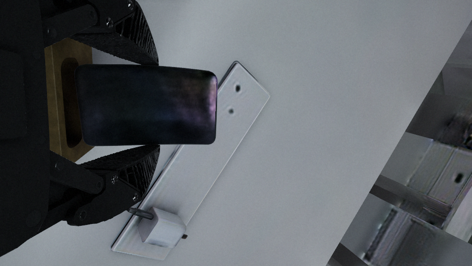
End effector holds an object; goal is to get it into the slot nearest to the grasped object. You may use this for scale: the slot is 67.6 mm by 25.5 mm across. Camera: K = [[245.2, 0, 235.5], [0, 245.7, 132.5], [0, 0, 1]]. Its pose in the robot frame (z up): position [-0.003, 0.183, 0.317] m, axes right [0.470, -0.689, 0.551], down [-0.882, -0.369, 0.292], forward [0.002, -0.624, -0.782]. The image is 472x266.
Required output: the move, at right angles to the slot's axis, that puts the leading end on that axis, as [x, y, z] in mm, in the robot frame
[0.3, 0.1, -0.1]
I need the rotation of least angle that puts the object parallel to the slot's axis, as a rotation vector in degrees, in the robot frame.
[-3, -3, -3]
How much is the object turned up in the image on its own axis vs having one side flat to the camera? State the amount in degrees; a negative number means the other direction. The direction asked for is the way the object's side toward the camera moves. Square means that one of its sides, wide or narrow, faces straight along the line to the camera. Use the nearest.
-10
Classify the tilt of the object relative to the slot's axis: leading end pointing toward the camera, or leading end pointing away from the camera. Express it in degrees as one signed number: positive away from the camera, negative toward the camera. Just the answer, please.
-3
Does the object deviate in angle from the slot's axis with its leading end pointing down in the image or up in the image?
down
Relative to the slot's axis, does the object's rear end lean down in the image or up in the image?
up
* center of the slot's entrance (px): (73, 103)
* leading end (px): (79, 104)
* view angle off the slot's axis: 64°
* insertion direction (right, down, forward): [-0.99, -0.08, -0.14]
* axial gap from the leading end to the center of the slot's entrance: 4.5 mm
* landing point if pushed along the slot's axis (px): (73, 104)
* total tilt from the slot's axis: 5°
